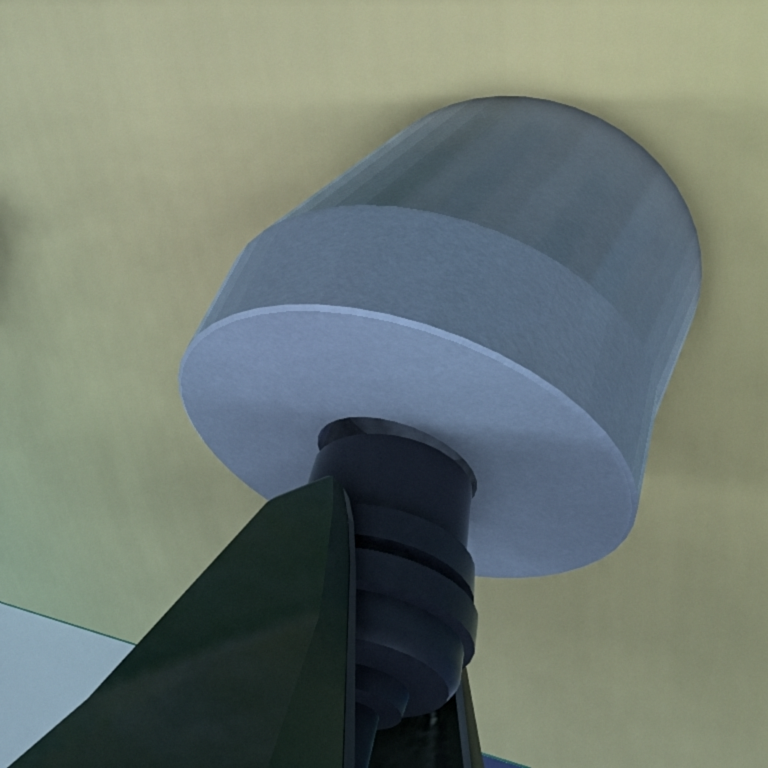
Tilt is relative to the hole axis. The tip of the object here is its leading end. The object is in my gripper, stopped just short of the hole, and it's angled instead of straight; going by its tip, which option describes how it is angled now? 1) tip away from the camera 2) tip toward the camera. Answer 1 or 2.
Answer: 1
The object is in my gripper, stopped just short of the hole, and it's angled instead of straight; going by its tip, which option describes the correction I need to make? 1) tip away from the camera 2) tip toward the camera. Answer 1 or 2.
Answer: 2
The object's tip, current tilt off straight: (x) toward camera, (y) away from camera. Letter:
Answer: y
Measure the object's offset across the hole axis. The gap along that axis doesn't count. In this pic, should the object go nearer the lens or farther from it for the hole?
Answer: Farther
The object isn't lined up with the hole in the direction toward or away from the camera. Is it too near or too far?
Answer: Too near
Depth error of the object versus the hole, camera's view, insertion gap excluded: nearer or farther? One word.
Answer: nearer
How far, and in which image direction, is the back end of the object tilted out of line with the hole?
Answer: 7° to the right
